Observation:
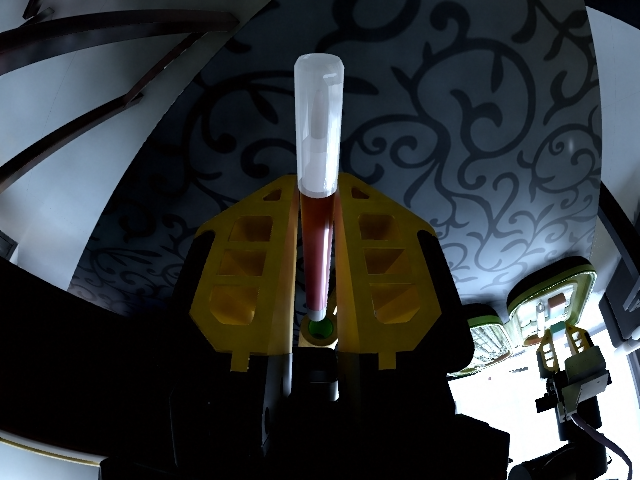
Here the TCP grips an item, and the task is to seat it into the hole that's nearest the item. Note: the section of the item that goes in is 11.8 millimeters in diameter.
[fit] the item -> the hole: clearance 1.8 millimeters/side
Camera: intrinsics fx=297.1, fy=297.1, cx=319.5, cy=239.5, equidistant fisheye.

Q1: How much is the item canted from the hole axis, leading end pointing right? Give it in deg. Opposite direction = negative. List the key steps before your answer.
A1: Leading end at (316, 313)
50 mm back along its center line: (316, 268)
If it were straight, that would be at (325, 267)
The difference has a component of 8.1 px left
At about 2.19 px/mm, that's 8.1 / 2.19 = 3.7 mm
Its rear end leans asin(3.7 / 50) = 4° that way, so its leading end points right
Answer: 4
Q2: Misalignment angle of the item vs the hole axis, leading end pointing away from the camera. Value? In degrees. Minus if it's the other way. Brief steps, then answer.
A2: Leading end at (316, 313)
50 mm back along its center line: (316, 268)
If it were straight, that would be at (325, 267)
The difference has a component of 2.3 px toward the camera
At about 1.81 px/mm, that's 2.3 / 1.81 = 1.3 mm
Its rear end leans asin(1.3 / 50) = 1° that way, so its leading end points away from the camera
Answer: 1
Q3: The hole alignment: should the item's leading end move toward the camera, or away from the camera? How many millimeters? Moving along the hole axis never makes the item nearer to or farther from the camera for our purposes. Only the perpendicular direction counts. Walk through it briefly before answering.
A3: Leading end at (316, 313), hole at (320, 327)
Gap along the axis ≈ 22.1 mm
Pushed straight in, it lands at (313, 327)
Its miss has a component of 1.4 px toward the camera
Scale that way ≈ 1.37 px/mm
Offset = 1.4 / 1.37 = 1.0 mm
Answer: 1.0 mm away
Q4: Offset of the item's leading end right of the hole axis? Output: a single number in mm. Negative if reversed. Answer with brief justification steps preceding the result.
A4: Leading end at (316, 313), hole at (320, 327)
Gap along the axis ≈ 22.1 mm
Pushed straight in, it lands at (313, 327)
Its miss has a component of 7.0 px left
Scale that way ≈ 1.5 px/mm
Offset = 7.0 / 1.5 = 4.7 mm
Answer: -4.7
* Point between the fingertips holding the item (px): (317, 183)
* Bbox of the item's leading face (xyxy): [307, 305, 325, 322]
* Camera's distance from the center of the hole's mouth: 20.0 cm
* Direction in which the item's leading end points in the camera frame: [-0.01, 0.62, 0.78]
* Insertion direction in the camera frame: [-0.09, 0.63, 0.77]
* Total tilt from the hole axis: 4°
